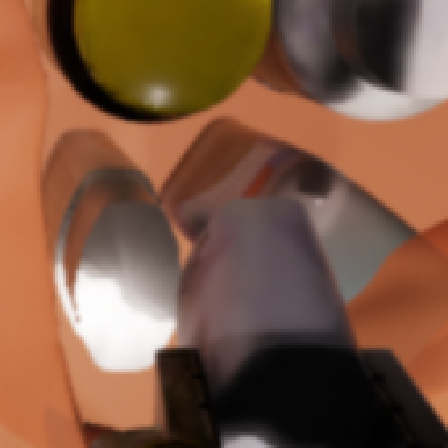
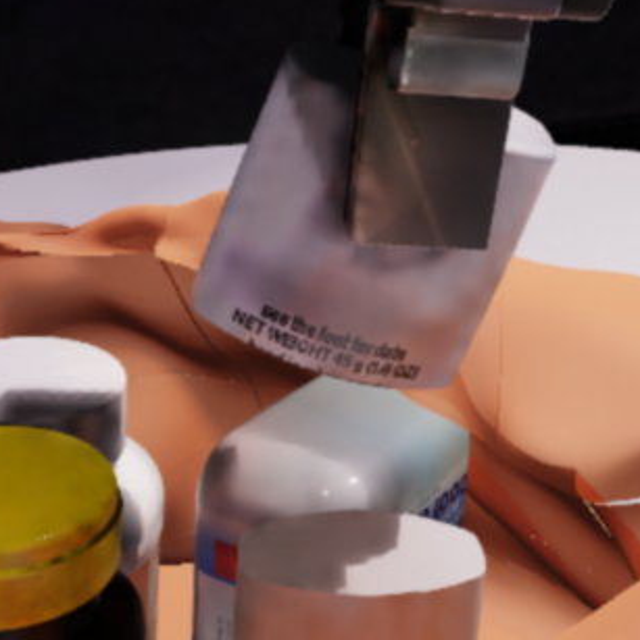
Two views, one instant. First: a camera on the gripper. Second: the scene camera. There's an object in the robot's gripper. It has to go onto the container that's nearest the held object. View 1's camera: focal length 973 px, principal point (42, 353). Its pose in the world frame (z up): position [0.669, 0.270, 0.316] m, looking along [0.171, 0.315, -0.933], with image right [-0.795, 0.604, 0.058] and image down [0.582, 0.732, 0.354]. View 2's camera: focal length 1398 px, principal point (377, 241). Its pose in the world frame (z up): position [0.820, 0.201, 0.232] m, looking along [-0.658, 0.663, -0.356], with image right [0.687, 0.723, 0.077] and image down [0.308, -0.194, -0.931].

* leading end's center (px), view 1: (250, 300)
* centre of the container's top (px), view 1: (129, 289)
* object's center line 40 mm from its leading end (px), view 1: (281, 435)
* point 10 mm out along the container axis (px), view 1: (136, 302)
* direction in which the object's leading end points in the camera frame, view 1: [0.04, -0.61, 0.80]
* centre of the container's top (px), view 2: (361, 549)
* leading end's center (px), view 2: (323, 329)
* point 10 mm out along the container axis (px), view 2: (366, 497)
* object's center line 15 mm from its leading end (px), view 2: (355, 255)
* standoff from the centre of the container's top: 30.6 mm
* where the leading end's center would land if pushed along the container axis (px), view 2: (312, 487)
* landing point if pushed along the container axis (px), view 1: (215, 259)
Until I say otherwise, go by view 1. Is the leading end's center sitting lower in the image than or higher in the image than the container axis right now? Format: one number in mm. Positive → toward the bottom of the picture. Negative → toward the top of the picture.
-6.7
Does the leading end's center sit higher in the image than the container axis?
yes
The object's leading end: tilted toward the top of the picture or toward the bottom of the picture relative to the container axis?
up
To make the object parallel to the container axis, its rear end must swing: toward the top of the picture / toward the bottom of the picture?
up
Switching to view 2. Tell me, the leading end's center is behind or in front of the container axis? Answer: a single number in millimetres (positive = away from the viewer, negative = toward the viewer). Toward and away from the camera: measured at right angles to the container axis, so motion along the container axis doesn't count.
18.6
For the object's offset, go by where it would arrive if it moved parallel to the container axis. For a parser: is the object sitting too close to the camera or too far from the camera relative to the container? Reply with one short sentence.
It is too far from the camera.
